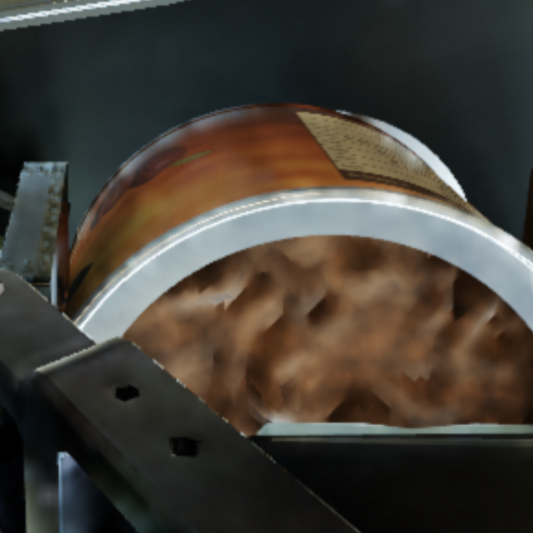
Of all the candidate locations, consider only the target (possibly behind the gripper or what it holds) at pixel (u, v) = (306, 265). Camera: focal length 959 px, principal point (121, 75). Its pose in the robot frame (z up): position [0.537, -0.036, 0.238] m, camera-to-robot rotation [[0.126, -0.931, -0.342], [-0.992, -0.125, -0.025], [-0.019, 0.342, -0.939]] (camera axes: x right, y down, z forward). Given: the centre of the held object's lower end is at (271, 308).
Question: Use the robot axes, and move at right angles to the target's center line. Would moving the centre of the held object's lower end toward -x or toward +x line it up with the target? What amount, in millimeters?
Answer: 3.5 mm +x

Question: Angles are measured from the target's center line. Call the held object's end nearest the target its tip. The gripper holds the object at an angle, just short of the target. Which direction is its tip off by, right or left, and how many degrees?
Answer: Left, 3 degrees

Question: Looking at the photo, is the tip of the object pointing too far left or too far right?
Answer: It's pointing too far left.

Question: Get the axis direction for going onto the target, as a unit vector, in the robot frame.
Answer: [0.00, 0.00, -1.00]

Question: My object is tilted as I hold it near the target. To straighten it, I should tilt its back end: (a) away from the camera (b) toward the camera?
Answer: a

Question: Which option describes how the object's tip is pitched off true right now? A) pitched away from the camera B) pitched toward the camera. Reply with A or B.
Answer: A

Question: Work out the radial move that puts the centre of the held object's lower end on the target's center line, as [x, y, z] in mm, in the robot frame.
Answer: [3.5, -8.5, 0.0]
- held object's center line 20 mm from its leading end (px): (285, 353)
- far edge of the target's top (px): (340, 399)
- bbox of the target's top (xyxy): [138, 110, 476, 403]
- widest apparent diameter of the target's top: 338 px
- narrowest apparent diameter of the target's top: 287 px
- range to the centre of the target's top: 21.2 cm
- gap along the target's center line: 12.5 mm
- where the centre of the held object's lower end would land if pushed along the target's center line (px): (263, 275)
